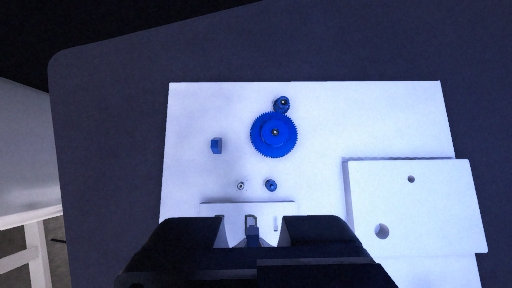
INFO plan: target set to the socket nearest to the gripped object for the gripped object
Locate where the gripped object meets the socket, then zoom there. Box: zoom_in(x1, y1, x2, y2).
zoom_in(190, 180, 290, 280)
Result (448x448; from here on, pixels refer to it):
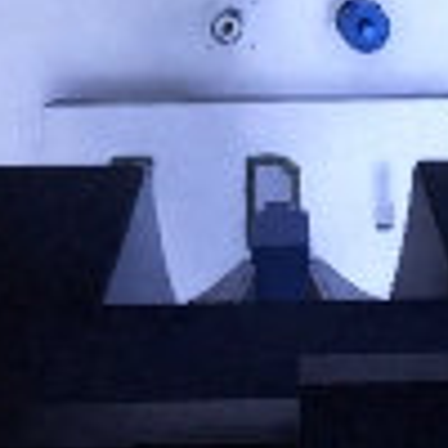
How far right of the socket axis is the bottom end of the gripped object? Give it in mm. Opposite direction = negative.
2.6
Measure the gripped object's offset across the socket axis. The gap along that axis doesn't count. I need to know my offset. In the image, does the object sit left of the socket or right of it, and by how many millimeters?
Right of it, 2.6 mm
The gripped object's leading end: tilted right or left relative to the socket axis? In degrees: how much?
Left, 1°
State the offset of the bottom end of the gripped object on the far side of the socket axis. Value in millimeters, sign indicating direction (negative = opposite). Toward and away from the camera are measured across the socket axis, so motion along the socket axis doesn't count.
1.5
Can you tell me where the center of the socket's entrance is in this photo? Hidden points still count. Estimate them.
(272, 201)
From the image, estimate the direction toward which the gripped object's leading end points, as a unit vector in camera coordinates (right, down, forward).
[-0.02, 0.13, 0.99]
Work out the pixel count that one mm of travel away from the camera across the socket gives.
4.1
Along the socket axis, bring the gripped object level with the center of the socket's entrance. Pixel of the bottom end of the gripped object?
(282, 207)
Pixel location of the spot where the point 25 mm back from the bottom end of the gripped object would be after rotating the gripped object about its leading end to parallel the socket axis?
(280, 295)
